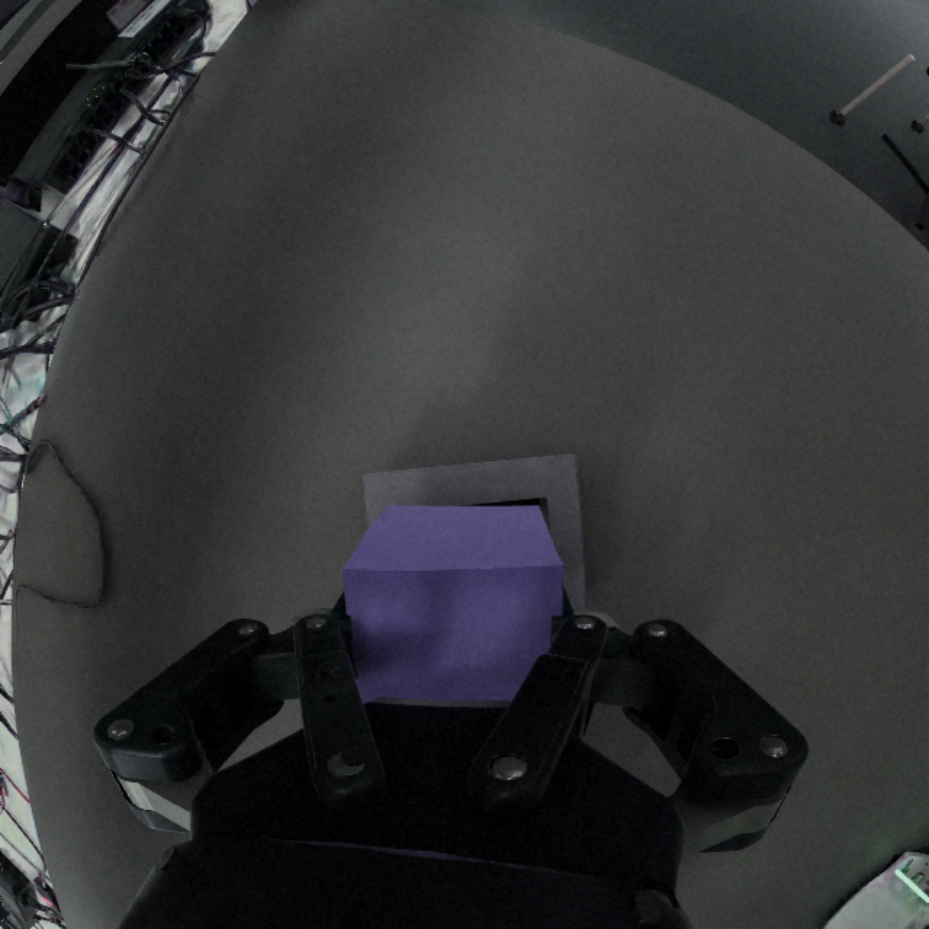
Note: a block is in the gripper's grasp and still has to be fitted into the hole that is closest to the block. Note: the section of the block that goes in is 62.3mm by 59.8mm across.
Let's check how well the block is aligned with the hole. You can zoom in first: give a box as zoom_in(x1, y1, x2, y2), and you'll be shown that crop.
zoom_in(310, 430, 610, 730)
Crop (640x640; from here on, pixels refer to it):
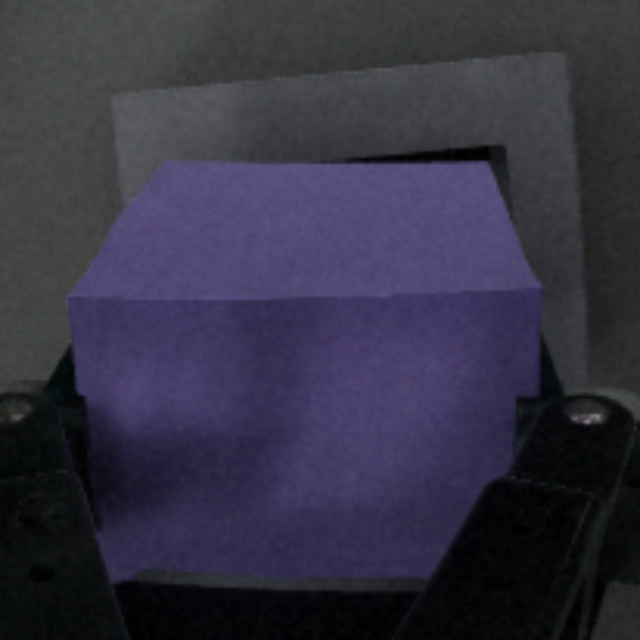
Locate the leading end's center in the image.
(329, 309)
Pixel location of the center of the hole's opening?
(370, 300)
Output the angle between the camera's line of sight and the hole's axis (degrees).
13.5
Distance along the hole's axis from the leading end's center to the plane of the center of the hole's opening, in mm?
Hard to tell from nearly end-on: probably 6 to 27 mm. A look from the side would settle it.
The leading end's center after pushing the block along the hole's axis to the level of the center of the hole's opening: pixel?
(332, 288)
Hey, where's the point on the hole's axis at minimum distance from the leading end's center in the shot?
(370, 322)
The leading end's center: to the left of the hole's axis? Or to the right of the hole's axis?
left
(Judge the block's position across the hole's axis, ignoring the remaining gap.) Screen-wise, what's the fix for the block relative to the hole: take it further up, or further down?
Take it further down on the screen.
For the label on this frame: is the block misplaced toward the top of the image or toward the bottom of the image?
Top
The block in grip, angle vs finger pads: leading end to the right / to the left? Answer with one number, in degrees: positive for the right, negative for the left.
+0.5
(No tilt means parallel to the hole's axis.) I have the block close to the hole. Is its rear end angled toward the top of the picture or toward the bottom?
Bottom
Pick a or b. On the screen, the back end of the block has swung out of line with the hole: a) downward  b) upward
a
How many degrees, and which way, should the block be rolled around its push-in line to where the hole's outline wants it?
5.3° counterclockwise.
